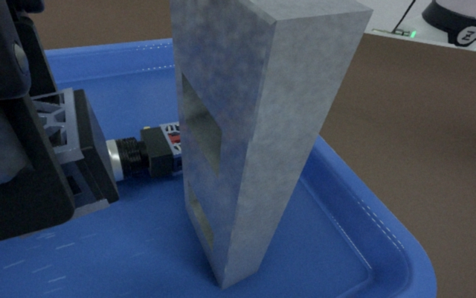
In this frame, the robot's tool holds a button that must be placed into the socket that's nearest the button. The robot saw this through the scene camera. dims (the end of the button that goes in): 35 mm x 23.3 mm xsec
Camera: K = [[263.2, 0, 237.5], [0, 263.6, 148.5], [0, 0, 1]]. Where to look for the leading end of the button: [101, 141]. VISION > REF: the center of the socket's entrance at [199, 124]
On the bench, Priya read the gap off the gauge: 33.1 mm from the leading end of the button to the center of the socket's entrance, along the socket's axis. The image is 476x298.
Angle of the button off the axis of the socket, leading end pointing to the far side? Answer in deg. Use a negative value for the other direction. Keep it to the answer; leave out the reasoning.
-2
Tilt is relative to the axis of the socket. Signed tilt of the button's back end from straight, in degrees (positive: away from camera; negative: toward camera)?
+2°
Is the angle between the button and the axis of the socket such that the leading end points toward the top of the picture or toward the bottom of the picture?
up
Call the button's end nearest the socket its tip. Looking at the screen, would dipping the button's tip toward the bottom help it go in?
Yes
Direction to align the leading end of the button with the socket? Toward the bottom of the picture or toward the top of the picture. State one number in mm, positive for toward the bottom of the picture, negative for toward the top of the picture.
2.7
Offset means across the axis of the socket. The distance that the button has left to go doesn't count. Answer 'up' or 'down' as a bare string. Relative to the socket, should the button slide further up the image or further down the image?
down
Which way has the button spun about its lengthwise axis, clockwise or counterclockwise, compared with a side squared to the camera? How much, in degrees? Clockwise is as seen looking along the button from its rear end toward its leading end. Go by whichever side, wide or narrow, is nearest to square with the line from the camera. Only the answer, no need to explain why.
clockwise, 34°
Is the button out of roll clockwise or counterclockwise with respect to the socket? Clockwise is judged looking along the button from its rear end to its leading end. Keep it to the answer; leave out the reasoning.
counterclockwise
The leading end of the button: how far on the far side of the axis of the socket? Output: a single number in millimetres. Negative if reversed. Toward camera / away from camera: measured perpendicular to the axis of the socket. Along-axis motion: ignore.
-0.9
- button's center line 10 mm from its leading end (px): [66, 151]
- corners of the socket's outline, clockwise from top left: [181, 71], [222, 131], [218, 179], [184, 119]
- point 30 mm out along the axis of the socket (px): [114, 146]
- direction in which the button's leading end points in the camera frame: [0.88, -0.32, 0.35]
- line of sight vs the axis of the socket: 74°
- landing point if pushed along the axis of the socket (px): [198, 117]
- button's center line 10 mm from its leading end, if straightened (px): [65, 149]
